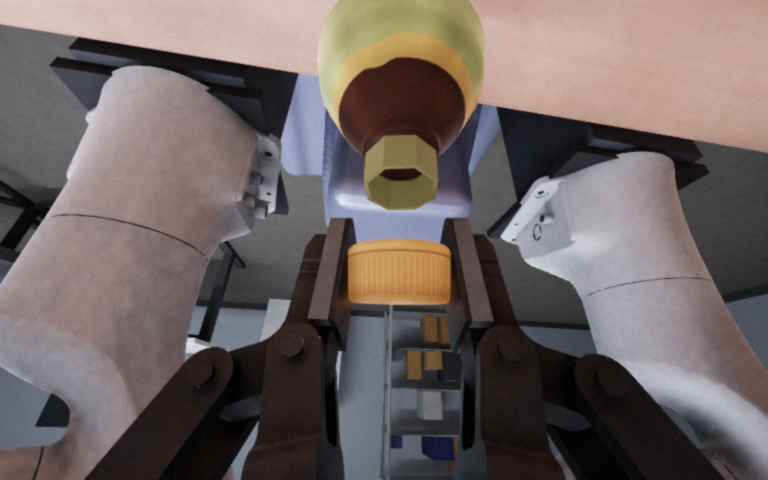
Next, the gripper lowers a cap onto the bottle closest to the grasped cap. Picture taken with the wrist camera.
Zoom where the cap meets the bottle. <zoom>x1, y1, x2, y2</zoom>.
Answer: <zoom>280, 100, 500, 320</zoom>
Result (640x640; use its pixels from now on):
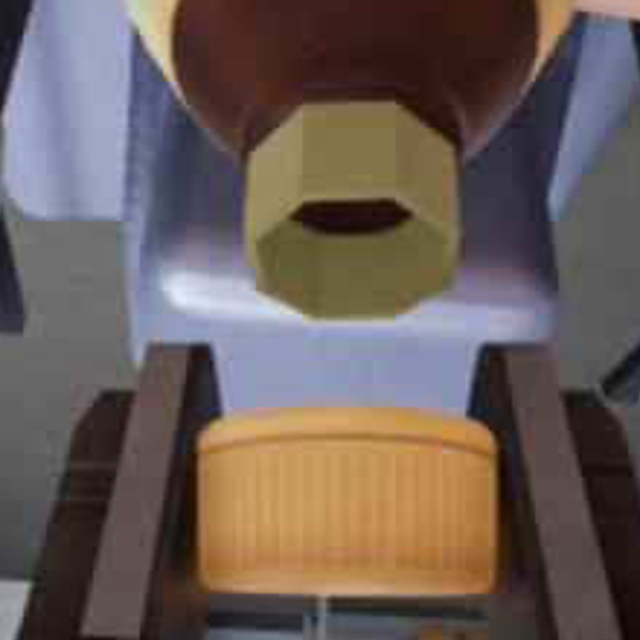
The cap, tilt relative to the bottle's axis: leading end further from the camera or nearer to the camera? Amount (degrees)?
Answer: Nearer, 13 deg
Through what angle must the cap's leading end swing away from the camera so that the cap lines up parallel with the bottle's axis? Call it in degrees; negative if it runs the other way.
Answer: 13
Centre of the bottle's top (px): [351, 262]
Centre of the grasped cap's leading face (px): [345, 436]
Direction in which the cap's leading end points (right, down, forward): [0.02, -0.97, 0.25]
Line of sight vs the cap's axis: 77 deg
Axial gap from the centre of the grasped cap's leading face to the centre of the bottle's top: 21.9 mm
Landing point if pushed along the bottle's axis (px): [346, 272]
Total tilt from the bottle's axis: 13 deg
